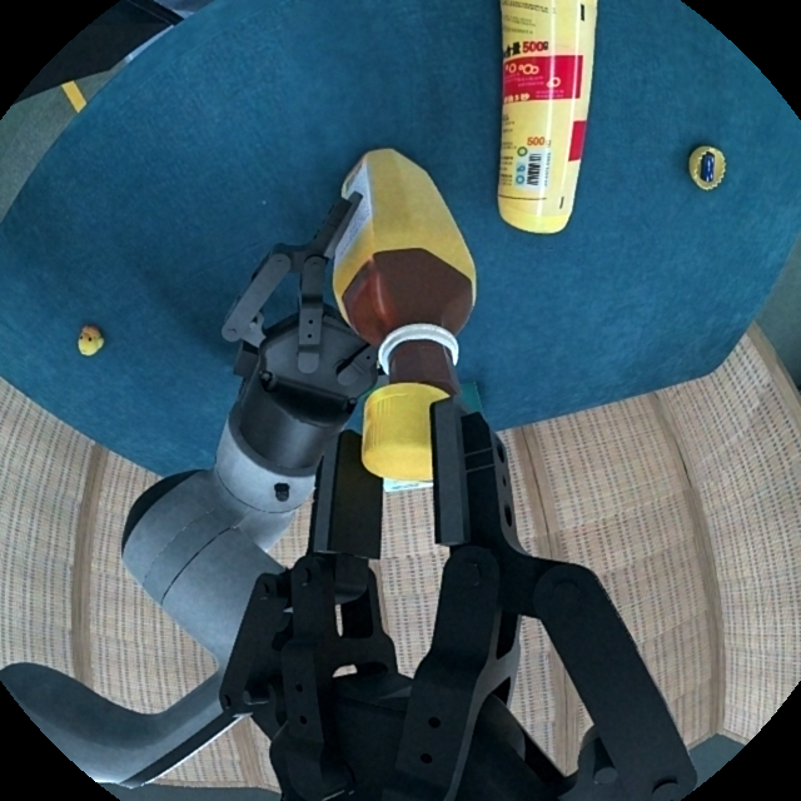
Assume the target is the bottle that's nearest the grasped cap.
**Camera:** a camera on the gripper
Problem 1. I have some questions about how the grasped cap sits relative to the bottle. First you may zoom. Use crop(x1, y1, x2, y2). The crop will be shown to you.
crop(320, 300, 500, 480)
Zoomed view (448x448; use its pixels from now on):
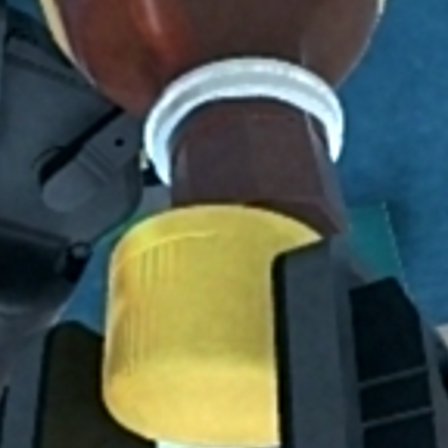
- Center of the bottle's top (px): [263, 244]
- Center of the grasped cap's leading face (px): [225, 270]
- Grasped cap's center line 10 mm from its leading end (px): [226, 338]
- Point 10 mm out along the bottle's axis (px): [274, 307]
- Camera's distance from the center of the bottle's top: 11.7 cm
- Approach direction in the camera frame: [-0.10, -0.84, 0.54]
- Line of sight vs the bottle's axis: 57.9°
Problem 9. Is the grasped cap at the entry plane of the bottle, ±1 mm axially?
No
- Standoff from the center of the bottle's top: 7 mm
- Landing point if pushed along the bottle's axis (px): [220, 226]
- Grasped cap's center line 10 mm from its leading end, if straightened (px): [234, 339]
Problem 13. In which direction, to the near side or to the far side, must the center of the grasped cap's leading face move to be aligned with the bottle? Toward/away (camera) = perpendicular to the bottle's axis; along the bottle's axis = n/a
Far side
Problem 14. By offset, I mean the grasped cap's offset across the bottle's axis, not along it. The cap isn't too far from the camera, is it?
No, it isn't.
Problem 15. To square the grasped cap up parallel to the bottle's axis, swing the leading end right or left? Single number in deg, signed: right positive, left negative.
-5.7
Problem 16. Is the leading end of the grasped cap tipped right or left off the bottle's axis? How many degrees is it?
5.7° right
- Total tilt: 6.1°
